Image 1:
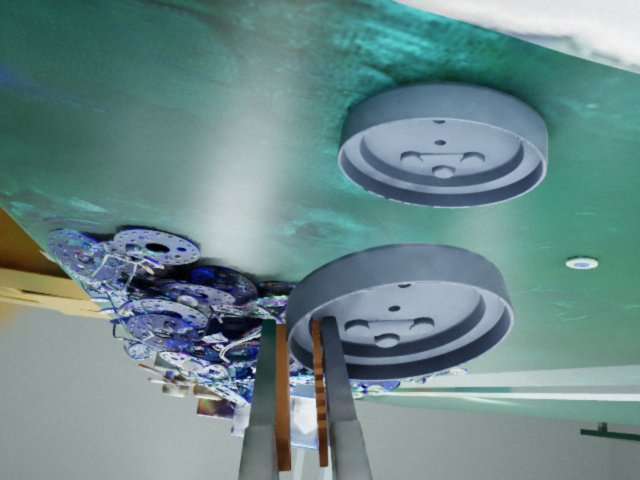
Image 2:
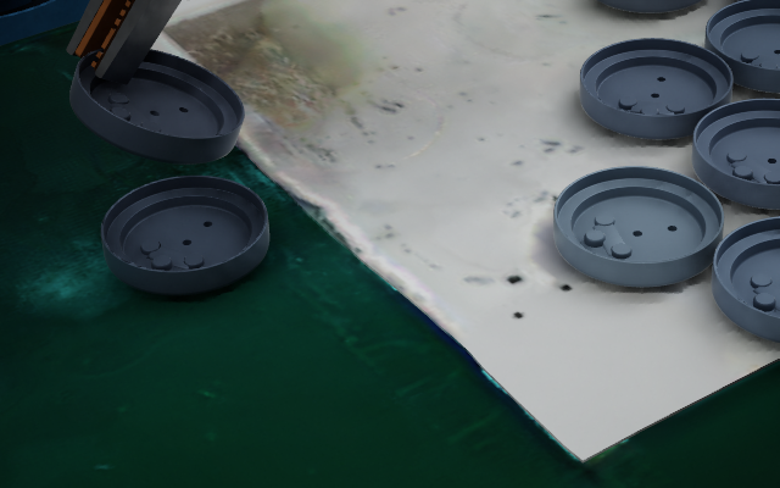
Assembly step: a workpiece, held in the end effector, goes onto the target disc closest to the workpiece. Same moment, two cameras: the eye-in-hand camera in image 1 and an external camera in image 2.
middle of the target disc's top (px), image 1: (437, 170)
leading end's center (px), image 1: (392, 298)
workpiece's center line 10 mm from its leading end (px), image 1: (397, 329)
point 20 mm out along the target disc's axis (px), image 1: (432, 230)
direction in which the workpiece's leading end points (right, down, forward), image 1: [-0.07, -0.82, 0.57]
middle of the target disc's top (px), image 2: (184, 221)
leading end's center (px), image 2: (152, 121)
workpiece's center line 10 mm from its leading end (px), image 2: (159, 98)
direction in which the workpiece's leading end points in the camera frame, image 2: [-0.32, 0.81, 0.49]
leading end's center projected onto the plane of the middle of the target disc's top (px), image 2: (164, 214)
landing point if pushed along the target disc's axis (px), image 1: (406, 168)

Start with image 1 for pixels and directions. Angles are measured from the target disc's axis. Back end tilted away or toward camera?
toward

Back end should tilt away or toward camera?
away

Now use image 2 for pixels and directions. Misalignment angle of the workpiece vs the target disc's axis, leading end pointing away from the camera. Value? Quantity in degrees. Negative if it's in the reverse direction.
-1

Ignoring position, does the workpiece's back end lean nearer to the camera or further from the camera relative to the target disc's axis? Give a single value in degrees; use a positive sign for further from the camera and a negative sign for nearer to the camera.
1
